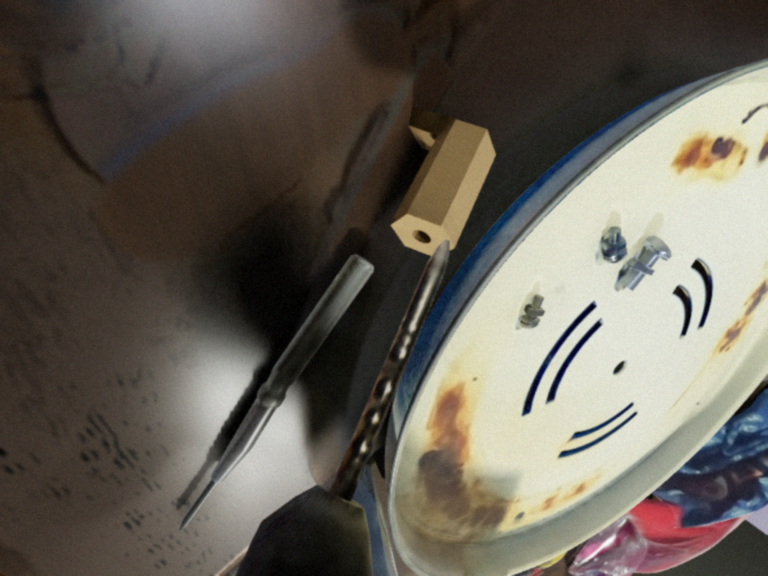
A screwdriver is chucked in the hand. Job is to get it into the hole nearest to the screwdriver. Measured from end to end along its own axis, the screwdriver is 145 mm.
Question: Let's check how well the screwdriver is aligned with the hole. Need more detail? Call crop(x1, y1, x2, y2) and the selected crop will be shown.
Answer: crop(380, 150, 620, 390)
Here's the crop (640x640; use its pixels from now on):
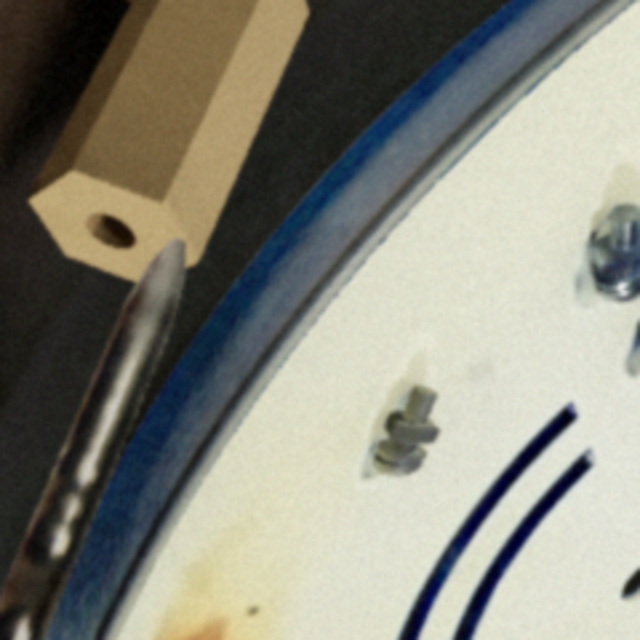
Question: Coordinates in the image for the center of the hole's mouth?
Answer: (110, 231)
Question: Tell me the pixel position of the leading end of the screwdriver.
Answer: (178, 242)
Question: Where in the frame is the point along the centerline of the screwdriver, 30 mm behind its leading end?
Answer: (33, 578)
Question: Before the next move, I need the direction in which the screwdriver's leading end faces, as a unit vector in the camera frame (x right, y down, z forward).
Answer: [0.40, -0.84, 0.37]
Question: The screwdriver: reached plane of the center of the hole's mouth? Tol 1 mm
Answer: No
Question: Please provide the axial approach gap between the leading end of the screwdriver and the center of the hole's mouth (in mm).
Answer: 4 mm
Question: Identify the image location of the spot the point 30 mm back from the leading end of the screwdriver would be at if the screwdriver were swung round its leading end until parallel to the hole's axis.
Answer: (26, 575)
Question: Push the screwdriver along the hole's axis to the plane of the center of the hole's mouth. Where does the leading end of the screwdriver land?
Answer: (195, 205)
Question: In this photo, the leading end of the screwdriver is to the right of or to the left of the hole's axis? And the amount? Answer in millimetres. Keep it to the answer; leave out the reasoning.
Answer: Right, 6 mm
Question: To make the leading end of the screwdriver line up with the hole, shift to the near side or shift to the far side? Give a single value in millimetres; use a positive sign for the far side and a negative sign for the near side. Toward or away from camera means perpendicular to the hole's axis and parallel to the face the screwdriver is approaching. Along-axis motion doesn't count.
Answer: 9
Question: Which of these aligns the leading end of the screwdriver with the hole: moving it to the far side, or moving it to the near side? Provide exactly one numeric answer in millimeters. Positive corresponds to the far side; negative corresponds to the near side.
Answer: 9
